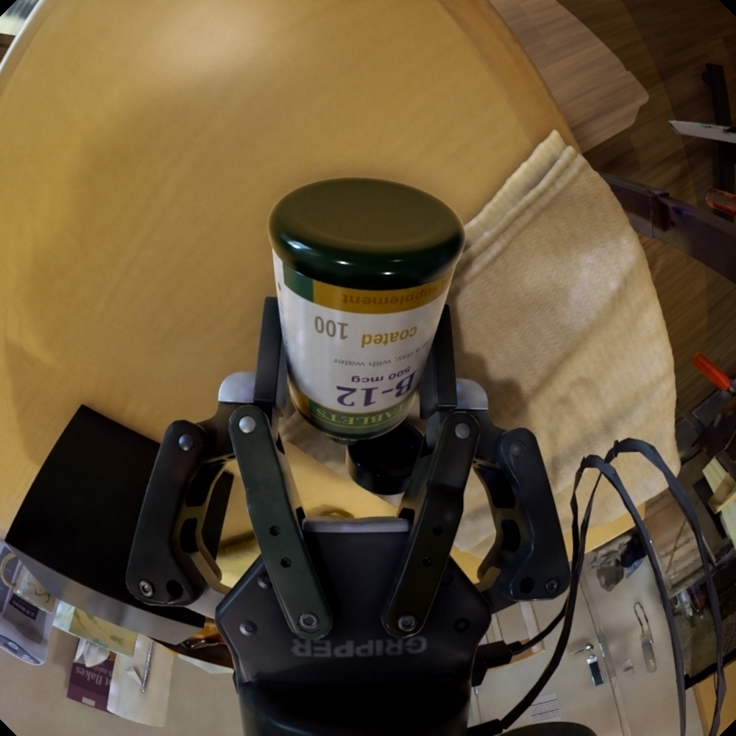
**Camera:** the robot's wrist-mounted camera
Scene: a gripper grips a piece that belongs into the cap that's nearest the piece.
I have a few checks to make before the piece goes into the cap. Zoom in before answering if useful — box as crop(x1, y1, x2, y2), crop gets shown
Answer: crop(160, 190, 540, 570)
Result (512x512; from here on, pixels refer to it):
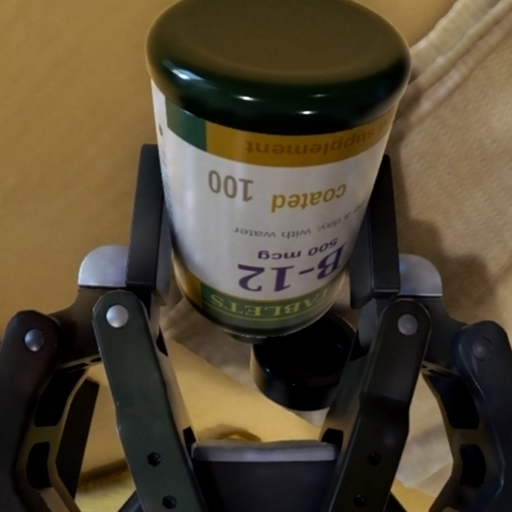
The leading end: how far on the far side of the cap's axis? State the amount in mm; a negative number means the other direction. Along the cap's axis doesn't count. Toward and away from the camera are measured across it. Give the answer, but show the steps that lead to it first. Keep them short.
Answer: Leading end at [256, 303], cap at [308, 343]
Gap along the axis ≈ 13.1 mm
Pushed straight in, it lands at [254, 329]
Its miss has a component of 7.4 px farther from the camera
Scale that way ≈ 2.06 px/mm
Offset = 7.4 / 2.06 = 3.6 mm
Final answer: 3.6
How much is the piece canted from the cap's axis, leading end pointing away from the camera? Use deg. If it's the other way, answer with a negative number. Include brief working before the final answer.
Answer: Leading end at [256, 303]
50 mm back along its center line: [264, 202]
If it were straight, that would be at [264, 172]
The difference has a component of 23.9 px closer to the camera
At about 1.87 px/mm, that's 23.9 / 1.87 = 12.8 mm
Its tail end leans asin(12.8 / 50) = 15° that way, so its leading end points farther from the camera
Final answer: 15
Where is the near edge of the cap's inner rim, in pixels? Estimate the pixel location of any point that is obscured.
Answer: [305, 377]
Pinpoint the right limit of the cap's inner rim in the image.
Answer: [351, 347]
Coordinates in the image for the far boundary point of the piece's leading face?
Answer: [262, 267]
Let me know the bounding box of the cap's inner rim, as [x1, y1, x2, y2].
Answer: [264, 312, 351, 378]
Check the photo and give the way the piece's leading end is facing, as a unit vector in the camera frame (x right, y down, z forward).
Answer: [-0.08, 0.63, 0.77]
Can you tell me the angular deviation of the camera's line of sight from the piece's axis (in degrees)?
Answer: 31
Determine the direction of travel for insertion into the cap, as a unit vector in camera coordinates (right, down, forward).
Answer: [-0.07, 0.81, 0.59]
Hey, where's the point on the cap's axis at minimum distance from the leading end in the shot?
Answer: [312, 317]
